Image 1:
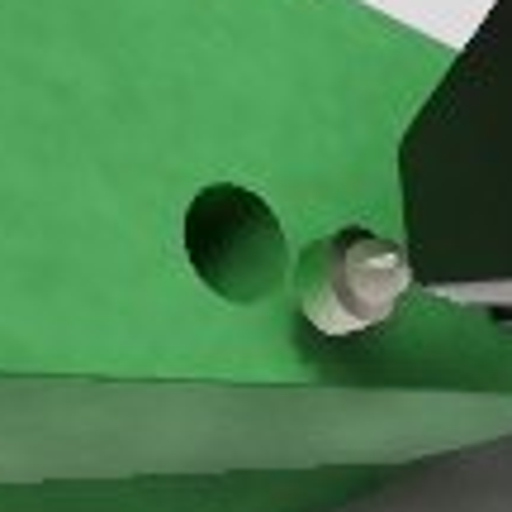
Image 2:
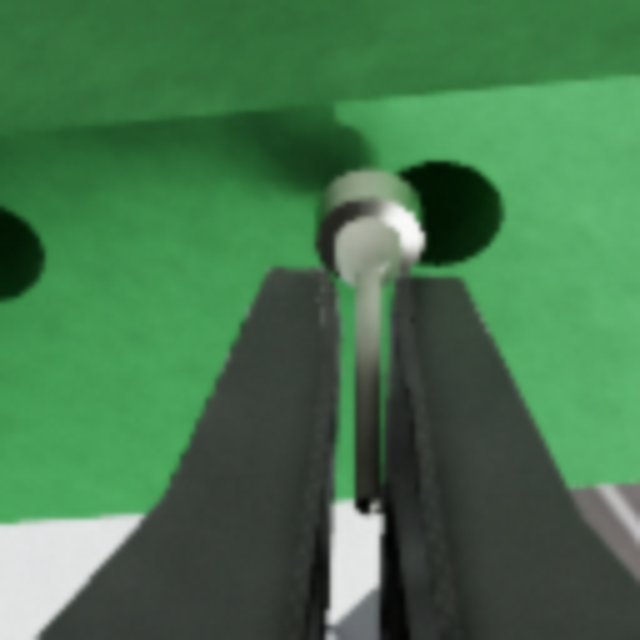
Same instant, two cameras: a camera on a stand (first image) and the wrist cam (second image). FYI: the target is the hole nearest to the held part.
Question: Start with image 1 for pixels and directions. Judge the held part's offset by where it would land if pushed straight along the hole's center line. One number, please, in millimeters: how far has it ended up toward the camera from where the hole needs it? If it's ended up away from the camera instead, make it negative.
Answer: -2.6 mm
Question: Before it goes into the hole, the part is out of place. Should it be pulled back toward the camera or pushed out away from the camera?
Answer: Pulled back
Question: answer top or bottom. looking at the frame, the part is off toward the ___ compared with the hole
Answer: bottom
